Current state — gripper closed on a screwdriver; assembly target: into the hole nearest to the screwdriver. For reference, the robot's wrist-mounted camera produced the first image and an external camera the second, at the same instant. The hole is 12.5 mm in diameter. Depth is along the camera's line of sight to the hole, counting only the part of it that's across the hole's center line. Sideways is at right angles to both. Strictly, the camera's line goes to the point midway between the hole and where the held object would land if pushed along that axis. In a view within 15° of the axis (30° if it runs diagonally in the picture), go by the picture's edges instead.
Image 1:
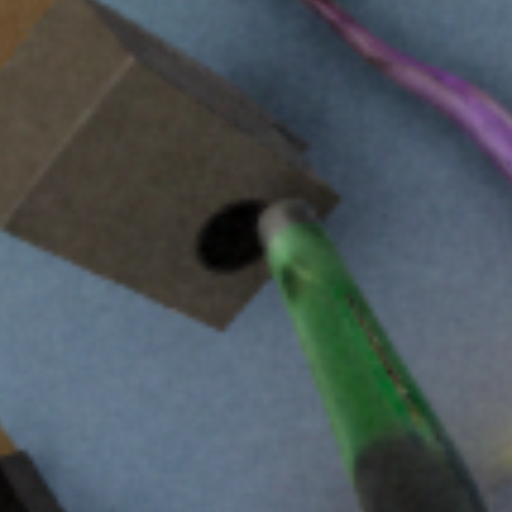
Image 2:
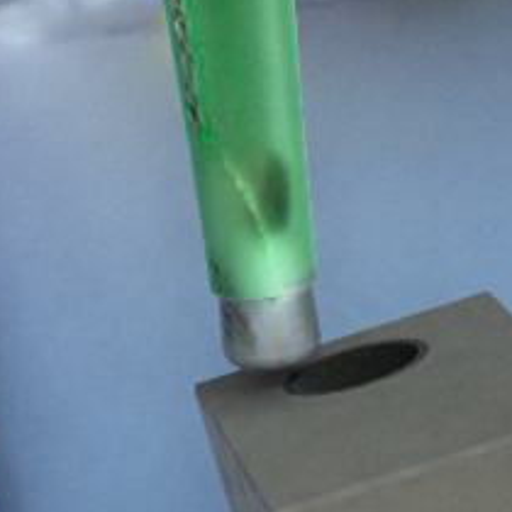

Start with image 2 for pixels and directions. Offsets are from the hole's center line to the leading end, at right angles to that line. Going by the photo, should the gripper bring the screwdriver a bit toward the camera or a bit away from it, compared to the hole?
A bit toward the camera, 1.6 mm.
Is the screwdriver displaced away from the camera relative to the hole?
Yes
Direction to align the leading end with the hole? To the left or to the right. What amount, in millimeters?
7.5 mm right
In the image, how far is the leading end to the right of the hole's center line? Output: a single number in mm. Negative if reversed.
-7.5
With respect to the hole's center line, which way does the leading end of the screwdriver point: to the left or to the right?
Left
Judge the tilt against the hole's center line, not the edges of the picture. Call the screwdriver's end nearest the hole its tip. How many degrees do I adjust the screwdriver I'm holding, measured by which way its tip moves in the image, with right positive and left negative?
8.8°
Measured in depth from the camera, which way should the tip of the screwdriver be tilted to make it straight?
Toward the camera
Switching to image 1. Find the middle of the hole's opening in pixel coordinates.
[237, 237]
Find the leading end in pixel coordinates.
[283, 217]
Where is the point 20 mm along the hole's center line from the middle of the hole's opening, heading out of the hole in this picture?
[294, 310]
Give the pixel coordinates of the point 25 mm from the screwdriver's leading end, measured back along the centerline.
[335, 322]
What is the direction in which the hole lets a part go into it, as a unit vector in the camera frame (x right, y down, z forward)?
[-0.49, -0.71, 0.51]
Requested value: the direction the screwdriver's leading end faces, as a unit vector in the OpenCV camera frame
[-0.34, -0.78, 0.52]
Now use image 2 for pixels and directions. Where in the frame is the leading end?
[273, 360]
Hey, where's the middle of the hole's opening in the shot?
[356, 367]
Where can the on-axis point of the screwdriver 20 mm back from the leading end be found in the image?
[248, 162]
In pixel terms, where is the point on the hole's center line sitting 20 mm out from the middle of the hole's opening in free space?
[299, 172]
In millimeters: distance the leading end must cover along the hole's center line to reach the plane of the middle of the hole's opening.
2.5 mm
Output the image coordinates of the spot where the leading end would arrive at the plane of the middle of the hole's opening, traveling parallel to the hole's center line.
[280, 384]
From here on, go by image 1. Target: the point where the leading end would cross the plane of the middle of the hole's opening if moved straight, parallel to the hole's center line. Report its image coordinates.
[276, 209]
